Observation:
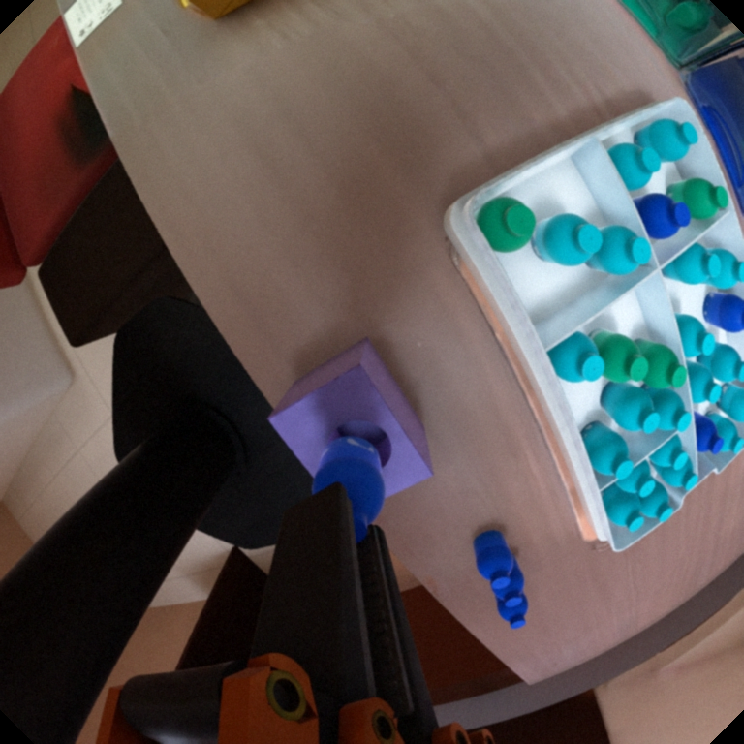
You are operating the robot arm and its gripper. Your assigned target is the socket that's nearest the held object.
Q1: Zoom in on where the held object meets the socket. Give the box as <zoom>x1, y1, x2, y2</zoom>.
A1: <zoom>260, 380, 410, 530</zoom>
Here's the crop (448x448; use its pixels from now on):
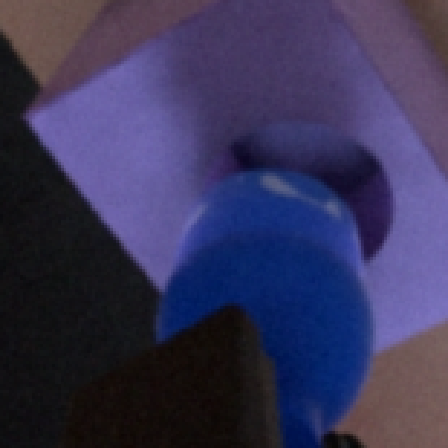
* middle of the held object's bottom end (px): (271, 242)
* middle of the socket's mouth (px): (298, 207)
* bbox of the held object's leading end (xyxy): [183, 165, 359, 313]
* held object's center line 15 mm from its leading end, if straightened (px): (259, 308)
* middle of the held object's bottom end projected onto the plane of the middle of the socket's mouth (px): (277, 207)
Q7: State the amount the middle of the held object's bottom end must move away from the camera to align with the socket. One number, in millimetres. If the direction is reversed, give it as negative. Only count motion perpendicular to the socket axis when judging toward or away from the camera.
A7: -0.5
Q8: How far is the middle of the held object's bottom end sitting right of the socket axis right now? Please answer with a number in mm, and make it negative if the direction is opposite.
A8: -2.9
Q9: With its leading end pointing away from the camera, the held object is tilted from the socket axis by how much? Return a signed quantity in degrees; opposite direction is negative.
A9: 1
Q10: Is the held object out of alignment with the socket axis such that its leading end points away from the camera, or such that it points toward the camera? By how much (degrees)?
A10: 1 degree away
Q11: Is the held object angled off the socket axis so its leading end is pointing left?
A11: yes
